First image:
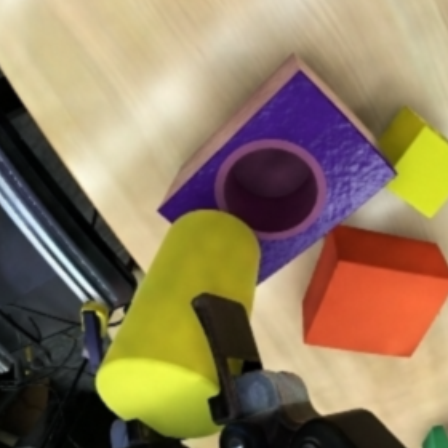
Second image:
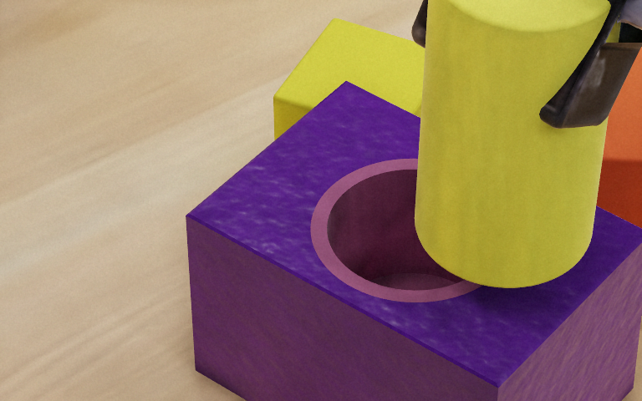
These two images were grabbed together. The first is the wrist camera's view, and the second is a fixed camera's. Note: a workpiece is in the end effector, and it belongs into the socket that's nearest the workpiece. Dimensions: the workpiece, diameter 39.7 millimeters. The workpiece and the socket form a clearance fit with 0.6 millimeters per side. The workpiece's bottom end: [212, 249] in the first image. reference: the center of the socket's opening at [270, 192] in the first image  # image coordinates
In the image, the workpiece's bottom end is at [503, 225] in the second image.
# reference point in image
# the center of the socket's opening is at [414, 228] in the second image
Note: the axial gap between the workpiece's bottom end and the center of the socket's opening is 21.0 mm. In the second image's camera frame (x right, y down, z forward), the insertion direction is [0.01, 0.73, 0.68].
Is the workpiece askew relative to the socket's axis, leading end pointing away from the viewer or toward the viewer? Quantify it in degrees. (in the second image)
away, 2°

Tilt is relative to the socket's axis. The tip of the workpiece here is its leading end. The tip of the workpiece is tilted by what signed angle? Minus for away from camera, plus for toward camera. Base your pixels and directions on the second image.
-2°

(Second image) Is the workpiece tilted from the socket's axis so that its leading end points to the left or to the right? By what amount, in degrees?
left, 1°

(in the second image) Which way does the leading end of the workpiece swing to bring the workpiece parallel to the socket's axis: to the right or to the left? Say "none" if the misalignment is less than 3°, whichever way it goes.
none

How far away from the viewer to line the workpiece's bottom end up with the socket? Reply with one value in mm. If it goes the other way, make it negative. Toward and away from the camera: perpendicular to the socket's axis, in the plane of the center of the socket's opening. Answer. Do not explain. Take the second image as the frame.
19.7

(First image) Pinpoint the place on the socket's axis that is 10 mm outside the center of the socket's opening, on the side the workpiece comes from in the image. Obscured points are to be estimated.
[270, 203]

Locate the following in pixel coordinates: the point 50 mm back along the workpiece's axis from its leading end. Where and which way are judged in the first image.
[183, 339]

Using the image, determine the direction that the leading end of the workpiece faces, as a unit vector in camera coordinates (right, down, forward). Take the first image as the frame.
[0.22, -0.43, 0.88]

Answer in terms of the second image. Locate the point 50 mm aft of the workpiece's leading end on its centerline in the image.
[519, 58]

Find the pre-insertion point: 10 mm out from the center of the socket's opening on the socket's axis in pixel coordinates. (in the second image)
[414, 197]

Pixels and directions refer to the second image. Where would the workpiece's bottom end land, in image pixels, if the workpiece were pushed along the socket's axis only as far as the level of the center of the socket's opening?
[499, 291]

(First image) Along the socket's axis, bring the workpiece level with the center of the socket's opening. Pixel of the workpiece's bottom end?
[218, 223]
